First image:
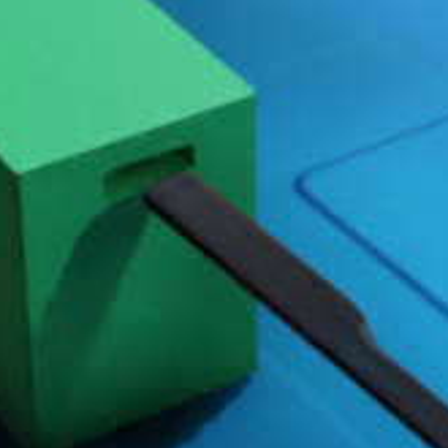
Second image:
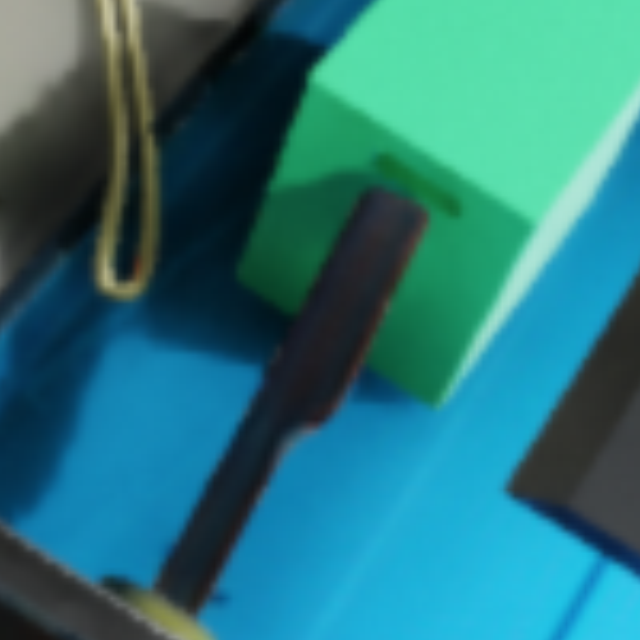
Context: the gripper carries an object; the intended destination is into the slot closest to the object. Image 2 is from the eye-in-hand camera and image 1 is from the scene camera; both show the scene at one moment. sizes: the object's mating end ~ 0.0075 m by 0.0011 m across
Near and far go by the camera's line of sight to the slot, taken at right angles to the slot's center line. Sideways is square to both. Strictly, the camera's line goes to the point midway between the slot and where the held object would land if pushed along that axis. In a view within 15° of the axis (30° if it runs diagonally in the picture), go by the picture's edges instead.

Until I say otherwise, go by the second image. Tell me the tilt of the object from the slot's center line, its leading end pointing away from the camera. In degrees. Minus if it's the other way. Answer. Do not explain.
-6.0

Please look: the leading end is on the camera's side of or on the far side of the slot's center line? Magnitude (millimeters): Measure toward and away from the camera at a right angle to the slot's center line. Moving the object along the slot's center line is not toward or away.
Camera's side, 0.3 mm

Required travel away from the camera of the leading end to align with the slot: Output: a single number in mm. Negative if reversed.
0.3

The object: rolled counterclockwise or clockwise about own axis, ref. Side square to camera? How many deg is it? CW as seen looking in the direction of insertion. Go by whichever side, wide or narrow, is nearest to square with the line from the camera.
Can't tell exactly from this view: somewhere between 14.0° clockwise and 14.0° counterclockwise. A closer look or another angle would help.

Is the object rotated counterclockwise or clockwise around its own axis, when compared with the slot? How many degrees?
Clockwise, 10.7°

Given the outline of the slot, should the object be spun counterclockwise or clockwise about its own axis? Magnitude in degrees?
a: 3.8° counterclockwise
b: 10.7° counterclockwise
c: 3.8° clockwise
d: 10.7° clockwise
b

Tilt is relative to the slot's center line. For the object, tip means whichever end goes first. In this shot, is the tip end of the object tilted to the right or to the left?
It's tilted to the left.

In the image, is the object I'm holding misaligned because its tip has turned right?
No

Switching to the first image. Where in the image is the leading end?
[160, 179]

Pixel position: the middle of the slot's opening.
[148, 169]

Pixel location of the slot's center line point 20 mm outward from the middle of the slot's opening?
[270, 286]

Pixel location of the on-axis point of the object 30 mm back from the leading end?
[387, 383]

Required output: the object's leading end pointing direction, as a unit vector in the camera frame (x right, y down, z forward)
[-0.64, -0.49, 0.59]

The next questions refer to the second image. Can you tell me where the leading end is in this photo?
[403, 196]

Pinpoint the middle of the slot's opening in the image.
[416, 183]

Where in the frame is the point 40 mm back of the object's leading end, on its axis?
[186, 570]

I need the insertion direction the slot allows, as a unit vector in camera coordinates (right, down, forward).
[0.51, -0.51, 0.70]

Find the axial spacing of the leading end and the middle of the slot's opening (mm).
2.3 mm

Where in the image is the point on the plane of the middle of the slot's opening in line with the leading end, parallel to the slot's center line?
[416, 179]

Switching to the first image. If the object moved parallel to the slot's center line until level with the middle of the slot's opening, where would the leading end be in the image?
[147, 166]
